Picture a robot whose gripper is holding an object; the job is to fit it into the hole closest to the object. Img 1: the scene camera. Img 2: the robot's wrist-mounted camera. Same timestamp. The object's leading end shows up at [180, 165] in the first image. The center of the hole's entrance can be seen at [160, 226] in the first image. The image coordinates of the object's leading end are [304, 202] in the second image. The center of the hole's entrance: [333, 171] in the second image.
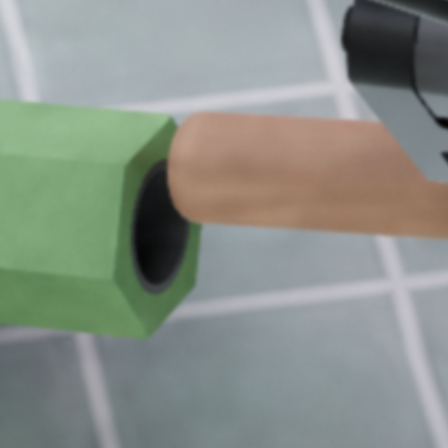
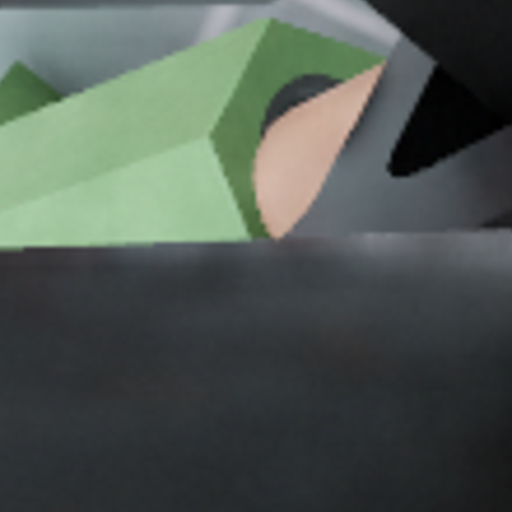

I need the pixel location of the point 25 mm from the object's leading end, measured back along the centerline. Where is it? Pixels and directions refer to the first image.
[356, 177]
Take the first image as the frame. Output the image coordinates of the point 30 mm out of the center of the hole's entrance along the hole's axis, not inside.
[362, 246]
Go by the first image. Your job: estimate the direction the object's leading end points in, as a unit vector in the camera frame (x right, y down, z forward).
[-0.94, -0.06, 0.33]
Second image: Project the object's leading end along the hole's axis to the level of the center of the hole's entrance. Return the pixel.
[267, 214]
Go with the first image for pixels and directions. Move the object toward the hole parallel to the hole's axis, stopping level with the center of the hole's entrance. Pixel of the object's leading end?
[149, 163]
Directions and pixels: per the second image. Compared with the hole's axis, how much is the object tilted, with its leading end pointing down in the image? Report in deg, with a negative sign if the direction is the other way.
5
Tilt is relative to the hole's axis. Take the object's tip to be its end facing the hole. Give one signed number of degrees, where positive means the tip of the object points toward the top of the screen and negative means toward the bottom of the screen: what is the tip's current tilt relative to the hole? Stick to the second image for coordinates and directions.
-5
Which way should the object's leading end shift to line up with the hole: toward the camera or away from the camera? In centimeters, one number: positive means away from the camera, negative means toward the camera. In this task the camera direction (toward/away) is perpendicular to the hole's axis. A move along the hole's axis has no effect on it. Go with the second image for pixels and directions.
1.00
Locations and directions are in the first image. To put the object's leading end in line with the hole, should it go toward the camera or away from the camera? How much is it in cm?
away, 0.55 cm
